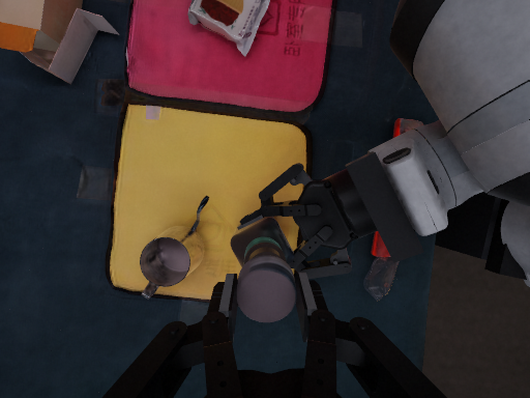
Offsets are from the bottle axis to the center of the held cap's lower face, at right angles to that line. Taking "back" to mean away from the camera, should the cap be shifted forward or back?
back
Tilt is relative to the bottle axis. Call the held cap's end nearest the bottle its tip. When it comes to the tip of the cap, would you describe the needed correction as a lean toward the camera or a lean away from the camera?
Away
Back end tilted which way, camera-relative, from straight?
Away from the camera.
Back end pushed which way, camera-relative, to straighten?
Toward the camera.
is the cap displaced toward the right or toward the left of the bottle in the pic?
toward the left
